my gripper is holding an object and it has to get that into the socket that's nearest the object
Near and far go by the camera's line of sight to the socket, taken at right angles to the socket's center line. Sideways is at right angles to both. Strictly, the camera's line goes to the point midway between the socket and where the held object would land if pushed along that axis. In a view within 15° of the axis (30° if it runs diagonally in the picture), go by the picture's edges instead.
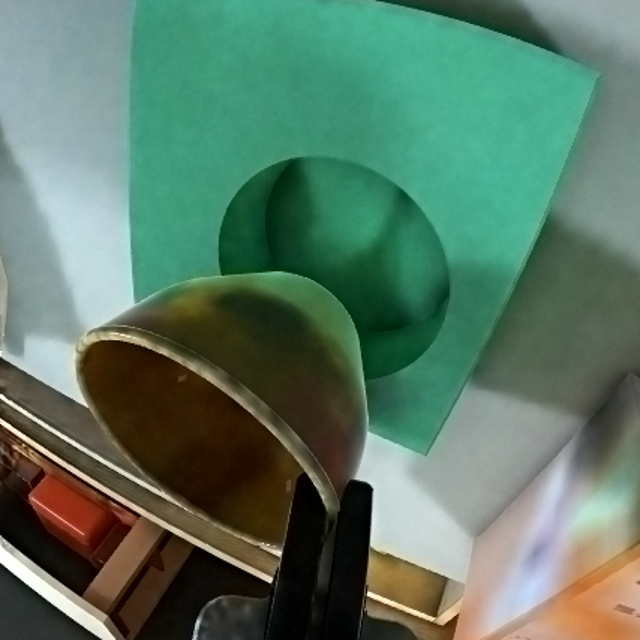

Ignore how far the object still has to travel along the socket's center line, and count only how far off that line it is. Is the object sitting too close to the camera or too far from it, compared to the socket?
Too far
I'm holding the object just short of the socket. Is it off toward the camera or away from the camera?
It's off away from the camera.
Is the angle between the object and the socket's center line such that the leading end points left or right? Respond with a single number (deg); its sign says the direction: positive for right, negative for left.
1
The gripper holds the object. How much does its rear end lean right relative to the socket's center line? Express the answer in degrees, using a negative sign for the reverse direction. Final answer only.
-1
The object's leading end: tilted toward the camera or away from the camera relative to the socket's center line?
toward
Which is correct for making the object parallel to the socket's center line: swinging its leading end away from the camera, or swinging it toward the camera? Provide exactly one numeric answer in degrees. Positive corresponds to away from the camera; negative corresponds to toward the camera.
9
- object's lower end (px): [300, 326]
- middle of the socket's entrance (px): [324, 279]
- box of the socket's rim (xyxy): [218, 156, 448, 380]
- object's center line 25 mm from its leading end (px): [252, 384]
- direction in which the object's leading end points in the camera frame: [0.48, -0.67, 0.57]
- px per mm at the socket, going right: 3.7
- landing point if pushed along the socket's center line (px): [305, 320]
